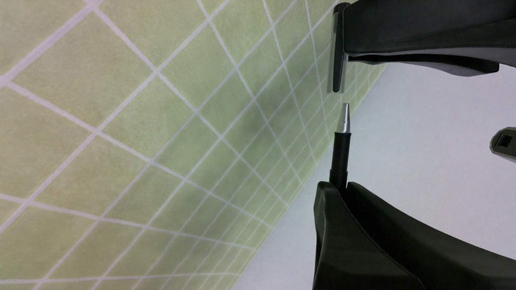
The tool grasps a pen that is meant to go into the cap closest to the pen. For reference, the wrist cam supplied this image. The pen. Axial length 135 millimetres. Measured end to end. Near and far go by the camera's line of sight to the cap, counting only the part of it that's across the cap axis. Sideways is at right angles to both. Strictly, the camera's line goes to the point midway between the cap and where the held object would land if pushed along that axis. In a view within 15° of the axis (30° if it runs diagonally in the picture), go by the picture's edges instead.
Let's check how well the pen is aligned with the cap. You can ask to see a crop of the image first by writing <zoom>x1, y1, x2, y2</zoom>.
<zoom>300, 50, 400, 150</zoom>
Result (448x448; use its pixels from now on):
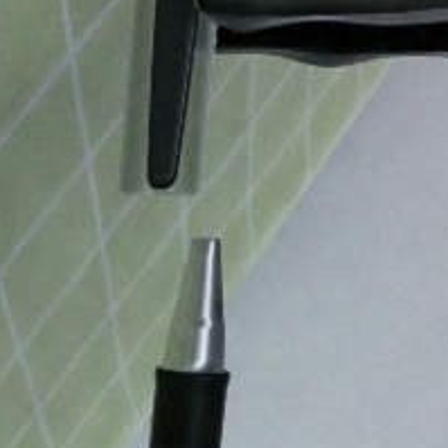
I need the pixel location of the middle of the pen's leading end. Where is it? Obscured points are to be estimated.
[206, 238]
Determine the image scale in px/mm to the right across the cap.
8.6
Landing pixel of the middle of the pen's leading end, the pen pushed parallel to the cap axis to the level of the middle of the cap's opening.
[210, 191]
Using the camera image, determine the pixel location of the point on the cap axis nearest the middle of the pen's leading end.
[153, 238]
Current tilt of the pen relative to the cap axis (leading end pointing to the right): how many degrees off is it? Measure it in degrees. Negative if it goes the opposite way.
0
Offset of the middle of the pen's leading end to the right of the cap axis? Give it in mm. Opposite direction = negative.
6
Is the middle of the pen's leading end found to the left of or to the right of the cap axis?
right
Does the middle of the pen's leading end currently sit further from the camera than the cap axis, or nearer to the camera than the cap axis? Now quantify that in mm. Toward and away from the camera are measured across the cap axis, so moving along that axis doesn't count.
Unclear from this view: somewhere between 21 mm nearer and 2 mm nearer. I'd look again from closer, or from another side.
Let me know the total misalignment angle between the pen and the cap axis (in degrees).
1
